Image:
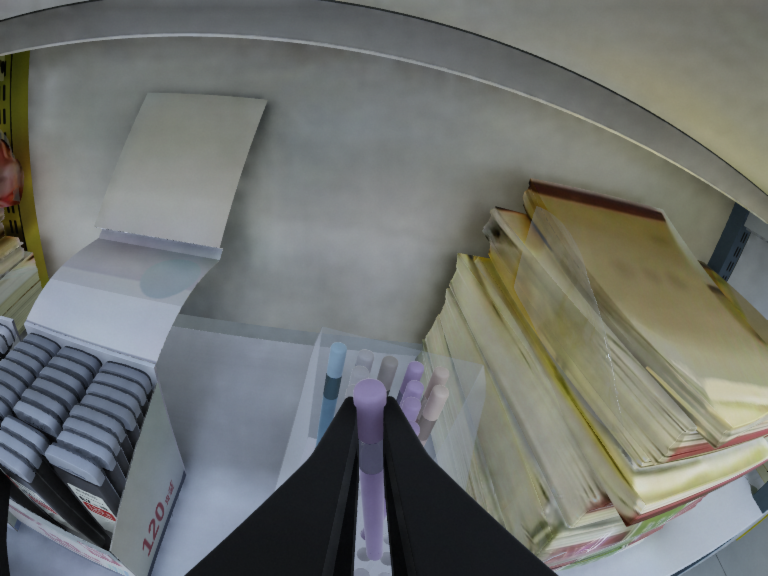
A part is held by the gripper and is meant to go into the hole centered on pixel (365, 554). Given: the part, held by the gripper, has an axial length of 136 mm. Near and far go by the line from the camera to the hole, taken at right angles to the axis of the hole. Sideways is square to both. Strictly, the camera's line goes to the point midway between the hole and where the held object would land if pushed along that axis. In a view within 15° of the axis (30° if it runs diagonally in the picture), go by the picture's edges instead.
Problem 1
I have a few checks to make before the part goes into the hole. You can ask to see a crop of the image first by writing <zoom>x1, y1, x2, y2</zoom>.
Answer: <zoom>330, 476, 430, 576</zoom>
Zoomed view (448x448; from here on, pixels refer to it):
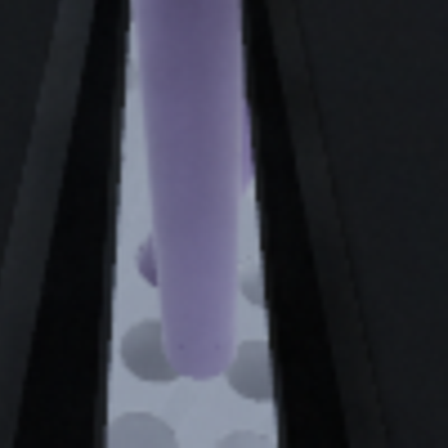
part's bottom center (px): (200, 351)
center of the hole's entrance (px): (156, 350)
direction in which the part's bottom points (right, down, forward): [-0.01, 0.85, 0.53]
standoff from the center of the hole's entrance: 18 mm
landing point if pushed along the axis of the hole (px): (173, 393)
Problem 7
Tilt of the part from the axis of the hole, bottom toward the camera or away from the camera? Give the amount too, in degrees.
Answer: away, 6 degrees
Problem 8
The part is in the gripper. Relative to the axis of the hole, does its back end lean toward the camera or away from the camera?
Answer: toward
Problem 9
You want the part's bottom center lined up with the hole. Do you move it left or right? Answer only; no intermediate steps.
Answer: left
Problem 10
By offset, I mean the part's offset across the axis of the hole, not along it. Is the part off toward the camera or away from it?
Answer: toward
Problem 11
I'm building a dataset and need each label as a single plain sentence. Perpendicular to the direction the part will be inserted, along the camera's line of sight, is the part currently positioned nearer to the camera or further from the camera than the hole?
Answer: It is positioned nearer to the camera.
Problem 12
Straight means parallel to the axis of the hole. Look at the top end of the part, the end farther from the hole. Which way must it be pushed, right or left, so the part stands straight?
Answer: Right
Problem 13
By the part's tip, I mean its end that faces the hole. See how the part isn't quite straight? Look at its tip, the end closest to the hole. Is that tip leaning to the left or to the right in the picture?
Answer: Right
